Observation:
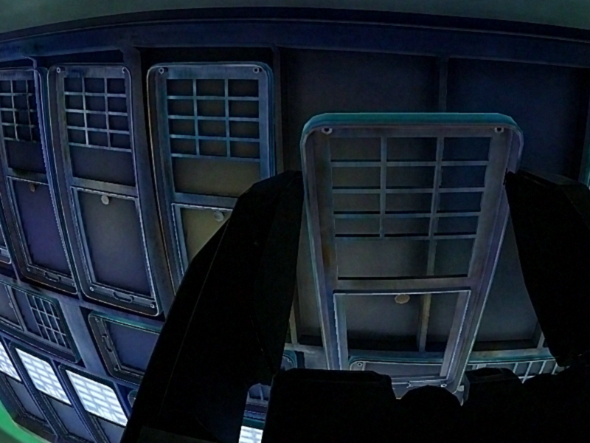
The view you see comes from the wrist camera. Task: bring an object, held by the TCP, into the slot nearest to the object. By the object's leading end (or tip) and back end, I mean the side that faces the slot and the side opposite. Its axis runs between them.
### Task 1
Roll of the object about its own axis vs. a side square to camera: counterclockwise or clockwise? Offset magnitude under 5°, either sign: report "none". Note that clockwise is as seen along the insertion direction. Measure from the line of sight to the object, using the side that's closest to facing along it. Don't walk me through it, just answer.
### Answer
Clockwise
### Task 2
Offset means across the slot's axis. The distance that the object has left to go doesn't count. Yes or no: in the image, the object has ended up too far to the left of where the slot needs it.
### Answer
No
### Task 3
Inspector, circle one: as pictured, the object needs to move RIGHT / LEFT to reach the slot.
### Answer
Left
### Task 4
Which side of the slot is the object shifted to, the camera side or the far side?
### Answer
The far side, 7.8 mm.
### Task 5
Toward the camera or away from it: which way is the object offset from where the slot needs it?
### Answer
Away
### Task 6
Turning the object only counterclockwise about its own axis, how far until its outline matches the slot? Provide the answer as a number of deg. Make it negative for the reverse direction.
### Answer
-1
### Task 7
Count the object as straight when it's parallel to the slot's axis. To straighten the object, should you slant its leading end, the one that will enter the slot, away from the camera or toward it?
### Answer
away
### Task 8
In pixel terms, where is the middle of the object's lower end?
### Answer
[402, 291]
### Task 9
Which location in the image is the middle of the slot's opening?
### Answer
[358, 224]
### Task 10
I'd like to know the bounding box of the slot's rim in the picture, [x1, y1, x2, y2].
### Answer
[278, 47, 441, 352]
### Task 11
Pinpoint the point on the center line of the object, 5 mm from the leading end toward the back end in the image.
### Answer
[403, 302]
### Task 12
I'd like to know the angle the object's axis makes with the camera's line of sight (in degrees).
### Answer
48°
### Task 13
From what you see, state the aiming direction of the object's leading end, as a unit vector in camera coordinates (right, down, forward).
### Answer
[0.00, -0.45, 0.89]
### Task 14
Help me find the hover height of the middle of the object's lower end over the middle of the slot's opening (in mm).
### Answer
34.9 mm
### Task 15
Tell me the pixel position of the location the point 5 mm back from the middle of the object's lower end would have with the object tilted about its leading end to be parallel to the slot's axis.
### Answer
[402, 299]
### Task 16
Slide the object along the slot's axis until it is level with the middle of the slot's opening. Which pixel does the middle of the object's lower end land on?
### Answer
[399, 242]
